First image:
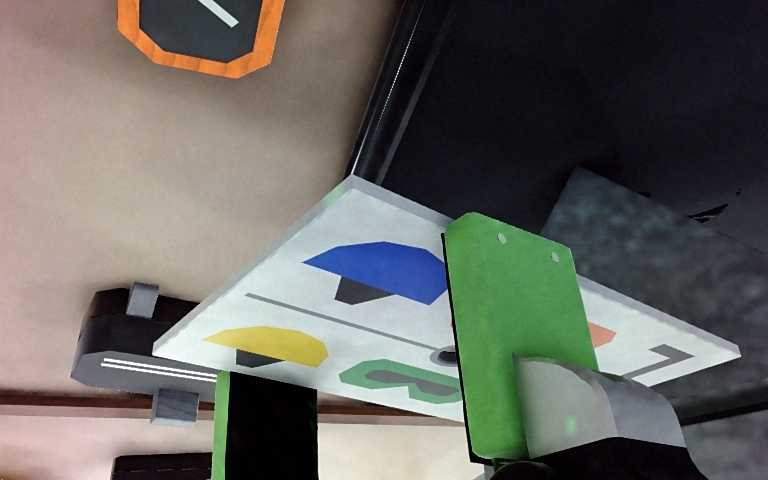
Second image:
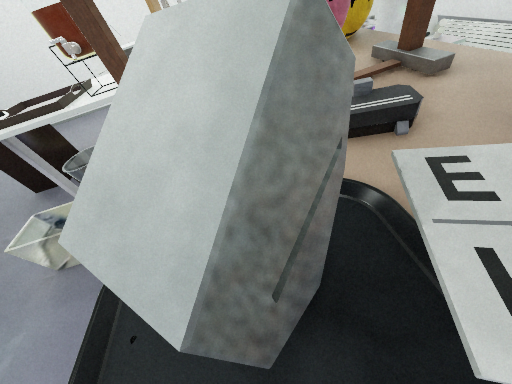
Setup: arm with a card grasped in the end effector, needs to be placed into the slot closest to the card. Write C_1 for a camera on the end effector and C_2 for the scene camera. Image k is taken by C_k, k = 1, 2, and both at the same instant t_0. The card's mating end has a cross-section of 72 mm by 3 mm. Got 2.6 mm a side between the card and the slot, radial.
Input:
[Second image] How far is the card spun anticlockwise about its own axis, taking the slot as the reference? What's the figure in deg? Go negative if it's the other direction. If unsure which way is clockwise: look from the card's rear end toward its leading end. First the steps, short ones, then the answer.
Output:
Across its leading end, its midline runs from [391, 152] to [478, 375]
Matched to the slot, that would run from [391, 151] to [476, 375]
So it's rolled about 1° clockwise
So: -1
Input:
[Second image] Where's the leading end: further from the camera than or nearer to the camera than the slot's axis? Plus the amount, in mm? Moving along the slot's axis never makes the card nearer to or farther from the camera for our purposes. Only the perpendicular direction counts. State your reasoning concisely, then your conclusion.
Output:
The second image: leading end at [418, 223], slot at [316, 201]
The first image: leading end at [607, 394], slot at [643, 419]
Let g be the gap along the axis, d the offset away from the second image's camera, and s the offset downward in the second image
s ≈ -0.6 mm
In the second image it looks 31.1 mm out along the axis: 0.98 g + 0.21 d = 31.1
In the first image it looks 10.5 mm out along the axis: 0.32 g + 0.95 d - 0.01 s = 10.5
Solving: g = 31.7 mm, d = 0.4 mm
So: 0.4 mm further
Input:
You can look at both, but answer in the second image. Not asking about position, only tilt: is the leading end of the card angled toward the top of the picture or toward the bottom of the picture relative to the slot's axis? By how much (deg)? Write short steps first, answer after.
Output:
Leading end at [418, 223]
10 mm back along its center line: [459, 224]
If it were straight, that would be at [462, 233]
The difference has a component of 7.9 px toward the top of the picture
At about 3.43 px/mm, that's 7.9 / 3.43 = 2.3 mm
Its rear end leans asin(2.3 / 10) = 13° that way, so its leading end points toward the bottom of the picture
So: 13° down
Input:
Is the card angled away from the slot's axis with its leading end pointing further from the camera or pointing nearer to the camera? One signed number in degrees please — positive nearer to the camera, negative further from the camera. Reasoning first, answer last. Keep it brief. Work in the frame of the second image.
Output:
If it were straight, the card would be seen about 101° from end-on
It's seen about 112° from end-on
Its rear end leans 112 - 101 = 11° further from the camera, so its leading end points nearer to the camera
So: 11
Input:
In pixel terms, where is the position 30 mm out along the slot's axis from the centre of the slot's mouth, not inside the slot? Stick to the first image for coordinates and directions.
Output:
[612, 395]
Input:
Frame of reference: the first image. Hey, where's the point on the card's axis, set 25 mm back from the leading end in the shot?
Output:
[546, 376]
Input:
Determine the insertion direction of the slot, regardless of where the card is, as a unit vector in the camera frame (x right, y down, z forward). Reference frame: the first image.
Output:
[0.56, 0.41, 0.72]
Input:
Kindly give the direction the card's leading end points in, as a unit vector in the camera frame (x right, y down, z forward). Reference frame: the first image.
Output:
[0.79, 0.31, 0.54]
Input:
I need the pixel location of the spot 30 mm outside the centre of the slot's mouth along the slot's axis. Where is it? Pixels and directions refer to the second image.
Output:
[412, 223]
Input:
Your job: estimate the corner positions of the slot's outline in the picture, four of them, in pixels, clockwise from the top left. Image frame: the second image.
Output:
[342, 134], [341, 149], [276, 304], [271, 296]
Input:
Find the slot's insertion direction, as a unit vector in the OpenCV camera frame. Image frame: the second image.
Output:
[-0.85, -0.21, 0.48]
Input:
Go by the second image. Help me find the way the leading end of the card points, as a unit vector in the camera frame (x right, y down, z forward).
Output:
[-0.95, 0.00, 0.30]
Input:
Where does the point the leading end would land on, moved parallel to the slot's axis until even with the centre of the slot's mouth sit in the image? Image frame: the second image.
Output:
[317, 199]
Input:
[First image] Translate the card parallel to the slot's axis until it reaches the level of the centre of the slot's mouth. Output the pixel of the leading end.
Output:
[641, 419]
